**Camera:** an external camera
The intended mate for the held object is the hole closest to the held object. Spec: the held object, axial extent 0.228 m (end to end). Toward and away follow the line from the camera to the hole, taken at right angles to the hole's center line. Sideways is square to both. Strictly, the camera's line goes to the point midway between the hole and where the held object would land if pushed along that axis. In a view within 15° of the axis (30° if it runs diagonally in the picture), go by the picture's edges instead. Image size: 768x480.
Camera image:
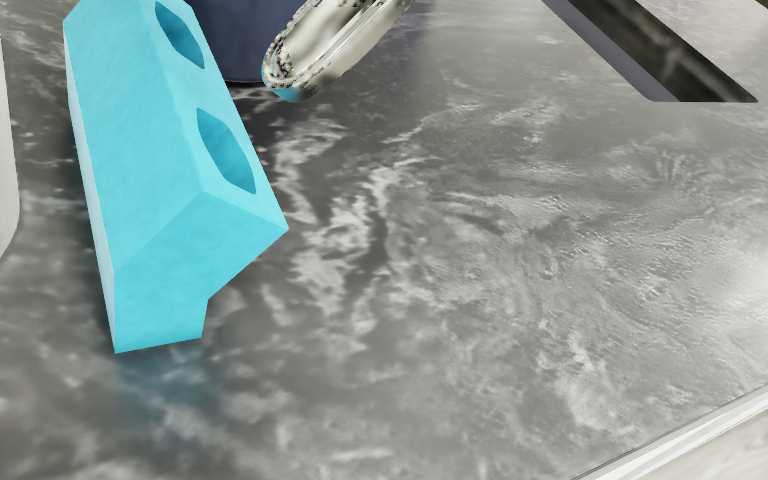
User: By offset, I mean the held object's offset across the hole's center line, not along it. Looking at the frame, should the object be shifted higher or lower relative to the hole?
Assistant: Lower
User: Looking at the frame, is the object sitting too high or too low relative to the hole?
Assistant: Too high
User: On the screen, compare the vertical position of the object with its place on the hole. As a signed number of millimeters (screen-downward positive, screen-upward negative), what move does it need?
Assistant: +2.9 mm
